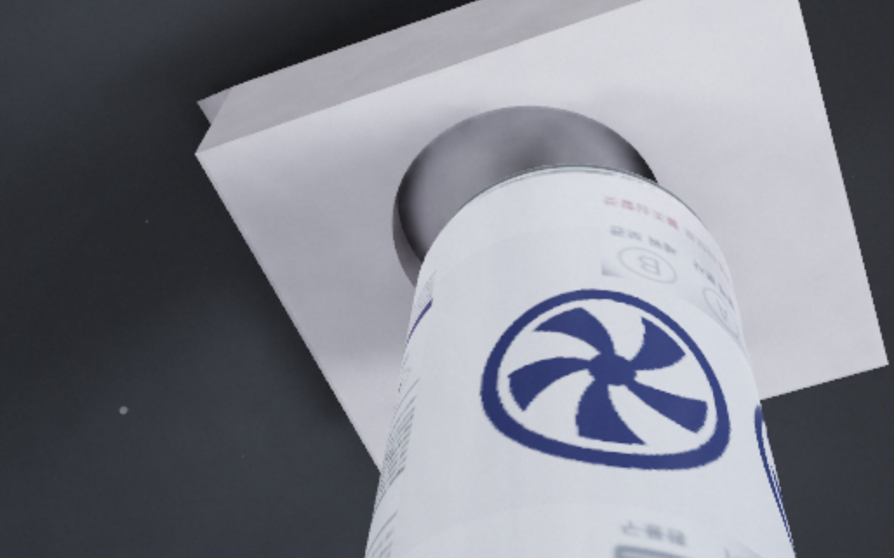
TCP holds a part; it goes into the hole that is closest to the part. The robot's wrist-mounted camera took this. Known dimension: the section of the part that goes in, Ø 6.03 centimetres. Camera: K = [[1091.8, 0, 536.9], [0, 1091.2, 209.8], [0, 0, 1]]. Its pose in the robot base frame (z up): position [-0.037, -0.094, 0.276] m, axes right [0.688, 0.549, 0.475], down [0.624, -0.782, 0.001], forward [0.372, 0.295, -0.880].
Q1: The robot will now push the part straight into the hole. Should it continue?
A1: Not yet. Shift the part 8.8 mm to the left and 5.7 mm further from the camera. Then guide it straight in.
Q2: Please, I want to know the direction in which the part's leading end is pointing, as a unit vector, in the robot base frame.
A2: [0.00, 0.67, -0.74]
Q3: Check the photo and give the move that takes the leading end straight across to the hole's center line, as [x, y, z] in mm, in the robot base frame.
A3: [-1.4, -8.0, -6.7]
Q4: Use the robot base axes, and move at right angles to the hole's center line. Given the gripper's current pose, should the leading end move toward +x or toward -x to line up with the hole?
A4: -x
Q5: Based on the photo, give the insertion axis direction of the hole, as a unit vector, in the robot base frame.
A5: [0.00, 0.64, -0.77]
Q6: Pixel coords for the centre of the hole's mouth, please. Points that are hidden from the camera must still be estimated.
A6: (529, 230)
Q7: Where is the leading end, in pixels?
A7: (573, 292)
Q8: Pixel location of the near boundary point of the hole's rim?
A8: (522, 105)
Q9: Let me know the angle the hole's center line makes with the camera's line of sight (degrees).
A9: 31°
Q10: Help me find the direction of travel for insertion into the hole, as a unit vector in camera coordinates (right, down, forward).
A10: [-0.01, -0.50, 0.86]
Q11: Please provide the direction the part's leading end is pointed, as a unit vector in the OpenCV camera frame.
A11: [0.02, -0.52, 0.85]
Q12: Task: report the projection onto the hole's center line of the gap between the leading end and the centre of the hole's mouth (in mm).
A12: 33.5 mm
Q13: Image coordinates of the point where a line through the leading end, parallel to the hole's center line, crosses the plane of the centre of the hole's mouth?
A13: (567, 206)
